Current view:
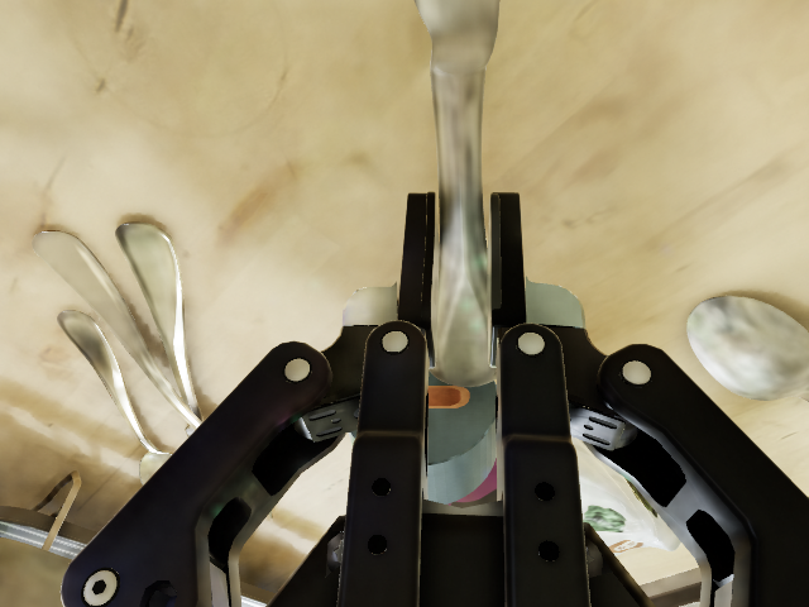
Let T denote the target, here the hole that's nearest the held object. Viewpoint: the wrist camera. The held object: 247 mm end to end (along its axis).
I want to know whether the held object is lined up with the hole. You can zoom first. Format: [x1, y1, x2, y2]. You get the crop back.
[350, 140, 690, 480]
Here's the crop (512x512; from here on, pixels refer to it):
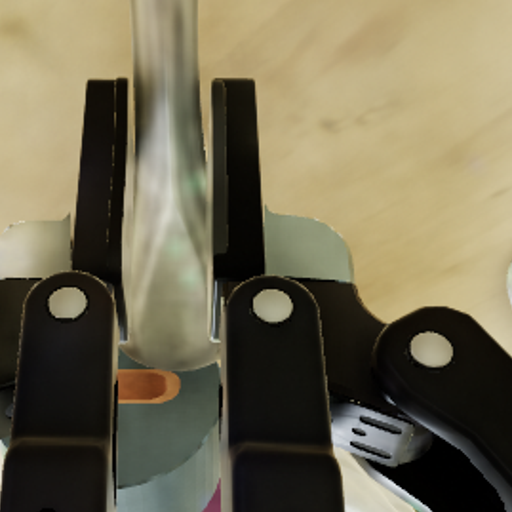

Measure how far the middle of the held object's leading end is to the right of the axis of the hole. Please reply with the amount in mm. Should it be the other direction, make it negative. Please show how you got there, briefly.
Leading end at [177, 366], hole at [105, 385]
Gap along the axis ≈ 8.8 mm
Pushed straight in, it lands at [177, 390]
Its miss has a component of 71.9 px right
Scale that way ≈ 4.28 px/mm
Offset = 71.9 / 4.28 = 16.8 mm
Final answer: +16.8

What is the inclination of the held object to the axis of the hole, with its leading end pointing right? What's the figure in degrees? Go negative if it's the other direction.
0

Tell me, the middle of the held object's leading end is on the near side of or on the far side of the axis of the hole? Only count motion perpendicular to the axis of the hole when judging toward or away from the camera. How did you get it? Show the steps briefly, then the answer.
Leading end at [177, 366], hole at [105, 385]
Gap along the axis ≈ 8.8 mm
Pushed straight in, it lands at [177, 390]
Its miss has a component of 9.7 px to the near side
Scale that way ≈ 3.43 px/mm
Offset = 9.7 / 3.43 = 2.8 mm
Final answer: near side

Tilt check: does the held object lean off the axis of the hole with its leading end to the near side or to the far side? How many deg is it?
far side, 6°

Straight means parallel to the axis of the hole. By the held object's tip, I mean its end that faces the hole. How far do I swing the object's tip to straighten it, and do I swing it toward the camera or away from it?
6°, toward the camera
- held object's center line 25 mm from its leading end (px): [174, 300]
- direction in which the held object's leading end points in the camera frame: [0.10, 0.64, 0.76]
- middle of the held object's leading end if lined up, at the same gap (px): [102, 362]
